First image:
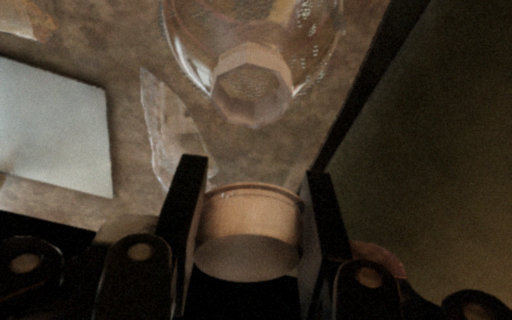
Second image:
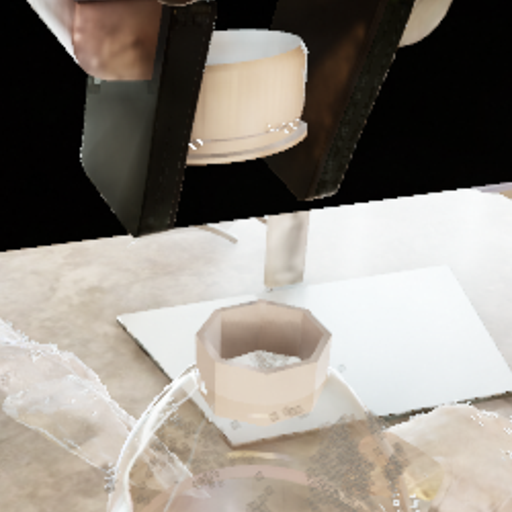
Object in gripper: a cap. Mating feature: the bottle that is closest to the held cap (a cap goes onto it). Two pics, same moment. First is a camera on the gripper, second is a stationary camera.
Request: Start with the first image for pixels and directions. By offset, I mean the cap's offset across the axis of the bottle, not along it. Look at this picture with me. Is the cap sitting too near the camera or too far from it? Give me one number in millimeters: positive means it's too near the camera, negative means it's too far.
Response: -14 mm

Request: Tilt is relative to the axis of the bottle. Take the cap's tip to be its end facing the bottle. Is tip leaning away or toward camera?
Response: toward

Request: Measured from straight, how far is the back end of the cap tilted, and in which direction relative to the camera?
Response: 5°, away from the camera

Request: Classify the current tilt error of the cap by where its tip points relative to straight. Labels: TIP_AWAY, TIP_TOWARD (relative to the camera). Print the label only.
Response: TIP_TOWARD
